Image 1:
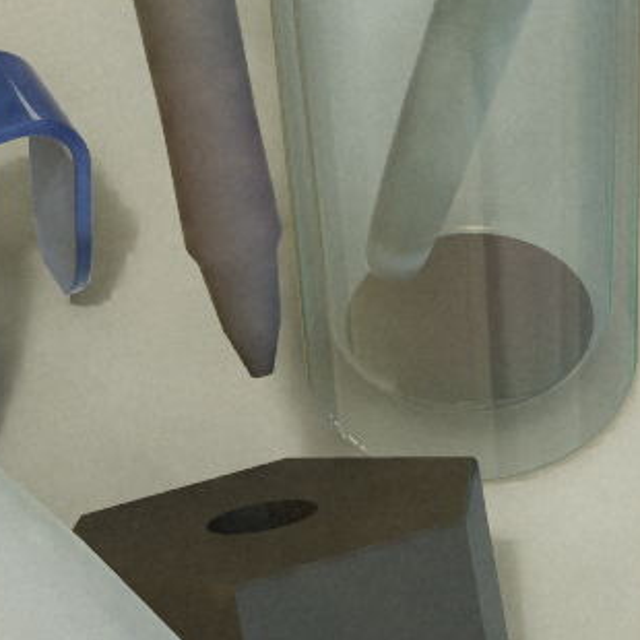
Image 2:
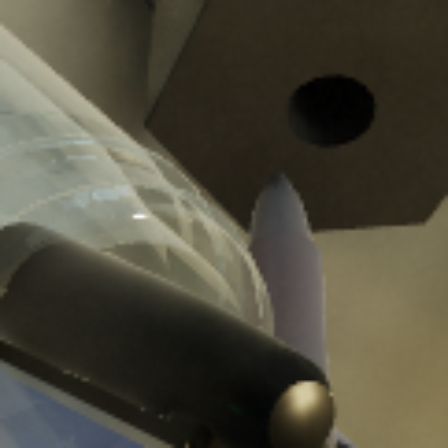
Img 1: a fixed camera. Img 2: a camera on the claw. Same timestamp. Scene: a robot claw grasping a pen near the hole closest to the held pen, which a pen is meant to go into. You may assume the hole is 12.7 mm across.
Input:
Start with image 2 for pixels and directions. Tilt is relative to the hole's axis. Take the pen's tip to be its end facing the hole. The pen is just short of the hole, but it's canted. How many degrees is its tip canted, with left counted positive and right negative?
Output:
+3°

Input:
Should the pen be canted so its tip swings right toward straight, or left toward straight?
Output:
Right

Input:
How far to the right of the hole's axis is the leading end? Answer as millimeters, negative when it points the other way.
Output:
-7.3

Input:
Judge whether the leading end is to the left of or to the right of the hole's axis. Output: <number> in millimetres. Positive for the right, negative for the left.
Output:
-7.3

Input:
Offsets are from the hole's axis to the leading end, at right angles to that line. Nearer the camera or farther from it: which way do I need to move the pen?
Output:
Farther from it.

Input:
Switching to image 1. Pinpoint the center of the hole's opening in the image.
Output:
[262, 516]

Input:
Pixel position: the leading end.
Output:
[262, 374]

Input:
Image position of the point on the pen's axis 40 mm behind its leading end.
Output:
[189, 29]

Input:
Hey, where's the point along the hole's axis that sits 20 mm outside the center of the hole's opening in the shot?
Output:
[230, 344]

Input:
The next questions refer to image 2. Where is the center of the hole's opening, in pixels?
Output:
[330, 112]

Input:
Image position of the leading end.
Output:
[276, 179]

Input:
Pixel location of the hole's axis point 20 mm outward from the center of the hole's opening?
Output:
[329, 213]

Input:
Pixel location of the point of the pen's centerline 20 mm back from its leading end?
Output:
[282, 287]

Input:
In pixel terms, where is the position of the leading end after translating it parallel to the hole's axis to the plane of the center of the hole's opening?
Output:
[279, 106]

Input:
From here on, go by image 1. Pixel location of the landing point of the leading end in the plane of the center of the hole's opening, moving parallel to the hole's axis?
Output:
[285, 497]

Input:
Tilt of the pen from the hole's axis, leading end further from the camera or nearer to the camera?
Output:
further
